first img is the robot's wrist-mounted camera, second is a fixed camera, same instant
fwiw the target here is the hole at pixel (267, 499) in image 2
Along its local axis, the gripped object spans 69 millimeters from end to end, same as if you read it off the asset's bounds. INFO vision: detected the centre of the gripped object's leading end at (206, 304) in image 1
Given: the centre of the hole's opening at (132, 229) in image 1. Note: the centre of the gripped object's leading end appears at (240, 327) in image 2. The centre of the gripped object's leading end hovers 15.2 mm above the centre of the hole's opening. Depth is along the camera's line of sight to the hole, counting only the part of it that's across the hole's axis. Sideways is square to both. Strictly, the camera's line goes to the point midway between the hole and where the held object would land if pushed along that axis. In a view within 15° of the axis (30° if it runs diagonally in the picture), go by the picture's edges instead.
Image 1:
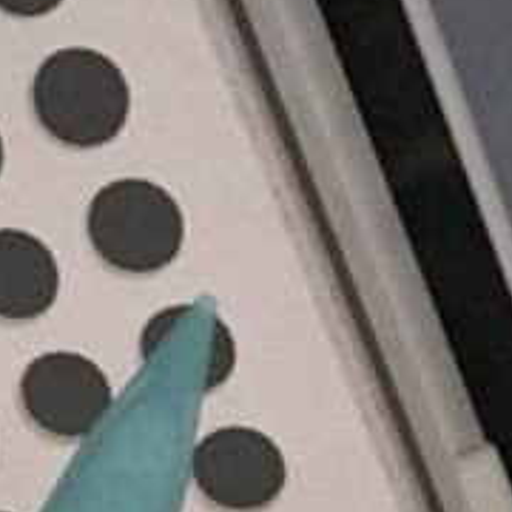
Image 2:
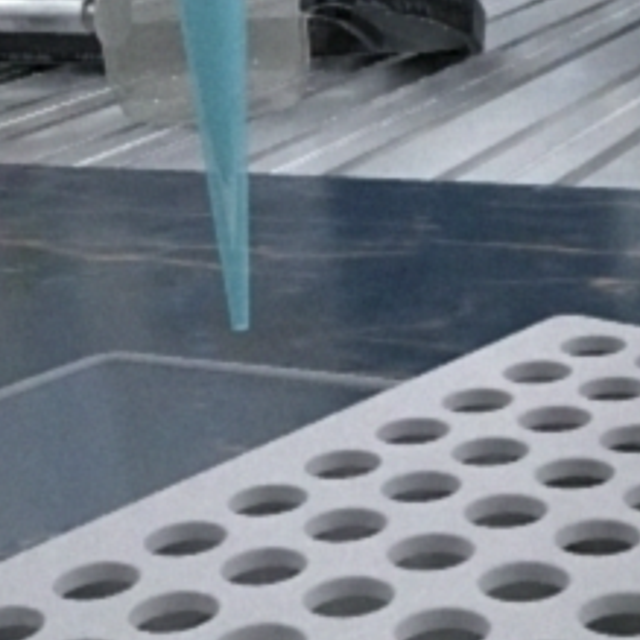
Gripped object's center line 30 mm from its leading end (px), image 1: (135, 459)
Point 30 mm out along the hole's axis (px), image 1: (55, 336)
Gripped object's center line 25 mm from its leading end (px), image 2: (217, 72)
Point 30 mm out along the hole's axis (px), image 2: (233, 197)
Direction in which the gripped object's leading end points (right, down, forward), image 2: [0.06, 0.94, 0.33]
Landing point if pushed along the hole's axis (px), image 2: (256, 470)
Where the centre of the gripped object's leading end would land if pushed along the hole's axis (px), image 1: (230, 253)
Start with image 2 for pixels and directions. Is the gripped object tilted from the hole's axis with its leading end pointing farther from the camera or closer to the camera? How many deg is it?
Closer, 0.1°
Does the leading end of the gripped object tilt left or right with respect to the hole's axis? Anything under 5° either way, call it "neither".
neither
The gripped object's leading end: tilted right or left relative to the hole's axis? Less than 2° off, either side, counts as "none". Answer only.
none
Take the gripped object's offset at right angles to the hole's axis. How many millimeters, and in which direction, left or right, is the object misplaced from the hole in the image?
1 mm, left
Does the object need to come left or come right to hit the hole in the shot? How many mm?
Right, 1 mm
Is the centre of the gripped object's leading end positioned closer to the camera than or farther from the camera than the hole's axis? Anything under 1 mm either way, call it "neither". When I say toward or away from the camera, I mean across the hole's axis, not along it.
Farther
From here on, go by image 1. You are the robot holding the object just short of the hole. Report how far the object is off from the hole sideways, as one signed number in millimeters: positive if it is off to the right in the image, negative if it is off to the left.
+7 mm
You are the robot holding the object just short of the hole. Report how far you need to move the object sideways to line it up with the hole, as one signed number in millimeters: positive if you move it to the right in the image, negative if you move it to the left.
-7 mm
